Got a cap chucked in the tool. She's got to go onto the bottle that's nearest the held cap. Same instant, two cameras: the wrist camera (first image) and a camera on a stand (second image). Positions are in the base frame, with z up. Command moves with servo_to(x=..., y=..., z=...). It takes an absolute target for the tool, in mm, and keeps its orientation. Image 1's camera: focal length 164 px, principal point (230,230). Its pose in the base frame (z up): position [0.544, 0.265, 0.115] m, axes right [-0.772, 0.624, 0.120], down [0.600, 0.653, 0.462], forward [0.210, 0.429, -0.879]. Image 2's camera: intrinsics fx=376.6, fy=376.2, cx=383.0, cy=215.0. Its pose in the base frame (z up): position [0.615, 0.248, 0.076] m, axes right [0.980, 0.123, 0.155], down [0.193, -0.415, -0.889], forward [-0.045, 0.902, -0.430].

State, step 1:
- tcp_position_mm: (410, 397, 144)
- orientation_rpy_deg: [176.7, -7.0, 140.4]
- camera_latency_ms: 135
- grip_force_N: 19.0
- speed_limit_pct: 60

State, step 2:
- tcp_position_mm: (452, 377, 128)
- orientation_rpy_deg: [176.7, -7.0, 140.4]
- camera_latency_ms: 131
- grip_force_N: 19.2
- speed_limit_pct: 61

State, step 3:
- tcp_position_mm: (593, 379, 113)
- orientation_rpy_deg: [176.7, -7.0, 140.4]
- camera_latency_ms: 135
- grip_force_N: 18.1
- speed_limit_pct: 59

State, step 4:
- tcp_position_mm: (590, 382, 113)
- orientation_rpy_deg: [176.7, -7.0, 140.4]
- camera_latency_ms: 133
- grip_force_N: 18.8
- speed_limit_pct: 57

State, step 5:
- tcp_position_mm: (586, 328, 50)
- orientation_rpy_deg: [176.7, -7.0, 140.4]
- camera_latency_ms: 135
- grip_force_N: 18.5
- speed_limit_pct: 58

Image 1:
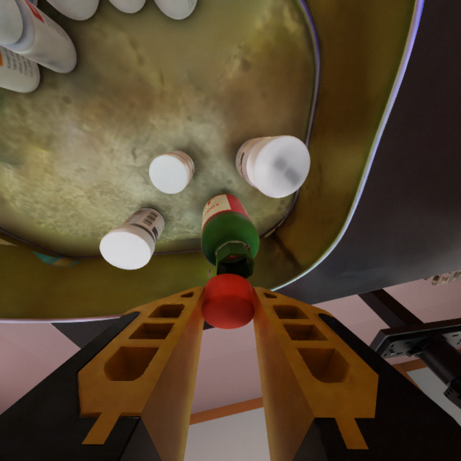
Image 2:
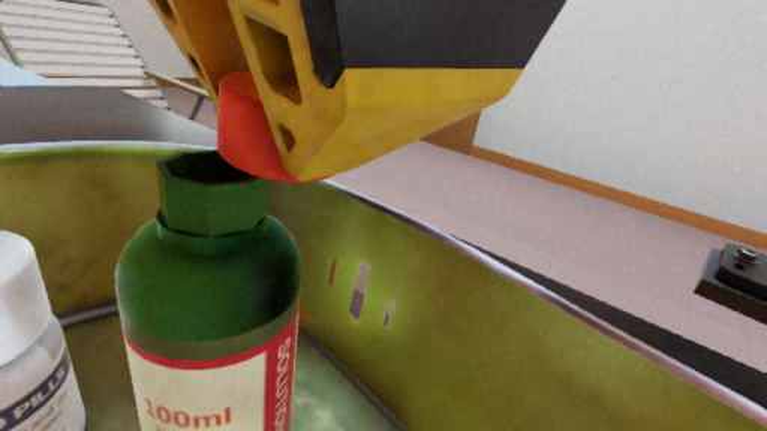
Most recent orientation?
[176.7, -7.0, 140.4]

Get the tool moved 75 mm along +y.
servo_to(x=586, y=403, z=50)
